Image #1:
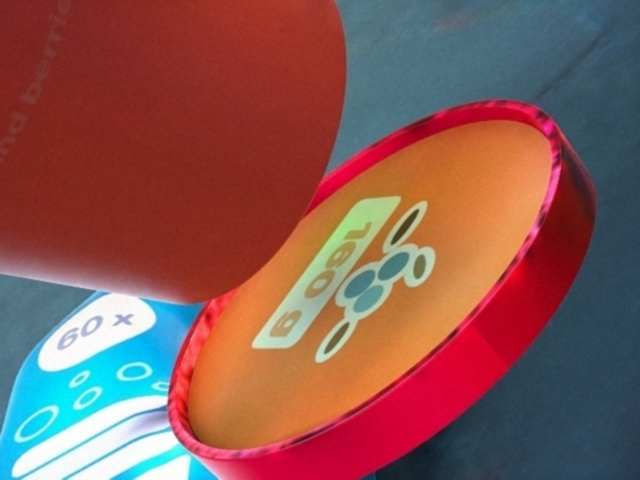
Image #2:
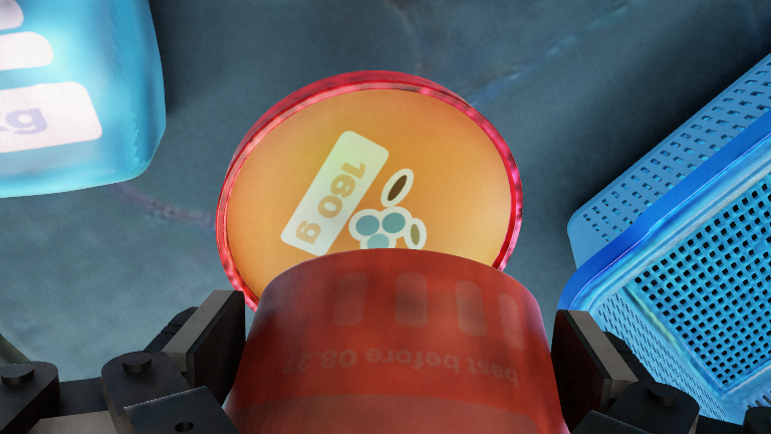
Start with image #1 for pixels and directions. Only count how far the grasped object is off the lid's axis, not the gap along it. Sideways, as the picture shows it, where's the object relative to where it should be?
Too far left
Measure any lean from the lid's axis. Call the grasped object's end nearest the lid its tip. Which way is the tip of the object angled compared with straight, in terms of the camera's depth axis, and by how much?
Away from the camera, 17°
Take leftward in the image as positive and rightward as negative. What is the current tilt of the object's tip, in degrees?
-23°
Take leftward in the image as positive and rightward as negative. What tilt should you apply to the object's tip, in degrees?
23°
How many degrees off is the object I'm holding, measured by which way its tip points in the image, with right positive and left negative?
23°
